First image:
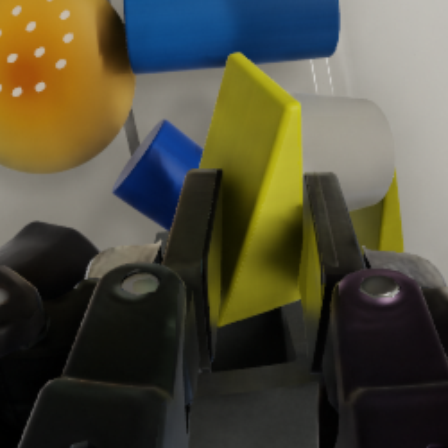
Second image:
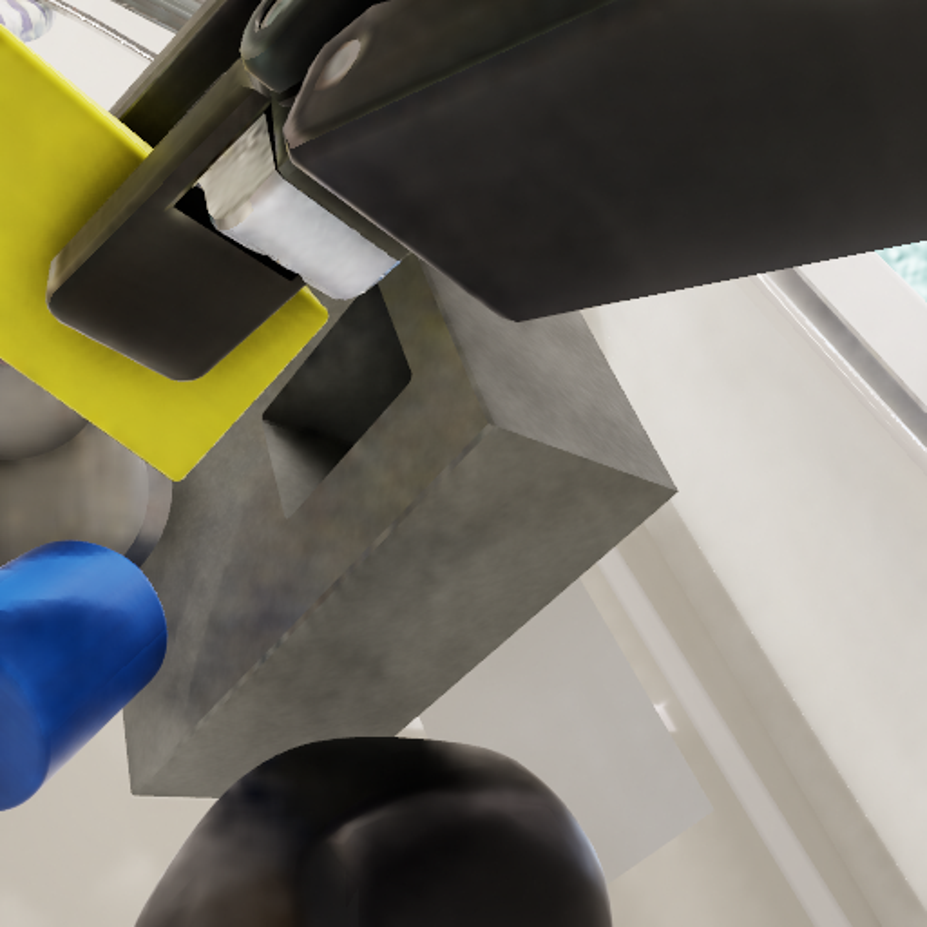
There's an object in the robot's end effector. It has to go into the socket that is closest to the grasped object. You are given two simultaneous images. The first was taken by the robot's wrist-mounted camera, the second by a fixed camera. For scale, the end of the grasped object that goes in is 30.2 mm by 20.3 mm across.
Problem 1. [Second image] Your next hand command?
Tilt the object's tail end 13 deg down in the image and 9 deg away from the camera, pivoting on its leading end. Turn it 16 deg clockwise, as seen from its tail end. Shift the object 1 mm toward the camera. Then slide it straight in.
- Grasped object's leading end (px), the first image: (236, 271)
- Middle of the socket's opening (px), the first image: (242, 329)
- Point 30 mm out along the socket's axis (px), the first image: (226, 218)
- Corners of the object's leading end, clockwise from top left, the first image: (177, 244), (252, 223), (305, 300), (216, 330)
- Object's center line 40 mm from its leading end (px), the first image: (217, 118)
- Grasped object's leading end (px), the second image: (229, 364)
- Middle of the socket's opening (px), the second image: (329, 399)
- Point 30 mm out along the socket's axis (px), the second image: (136, 334)
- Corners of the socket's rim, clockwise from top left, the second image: (374, 274), (413, 378), (285, 521), (260, 416)
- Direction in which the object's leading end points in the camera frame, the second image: [0.54, 0.40, 0.74]
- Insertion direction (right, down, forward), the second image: [0.73, 0.23, 0.64]
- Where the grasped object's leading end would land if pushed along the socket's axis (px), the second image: (327, 397)
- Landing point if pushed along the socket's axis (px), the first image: (245, 328)
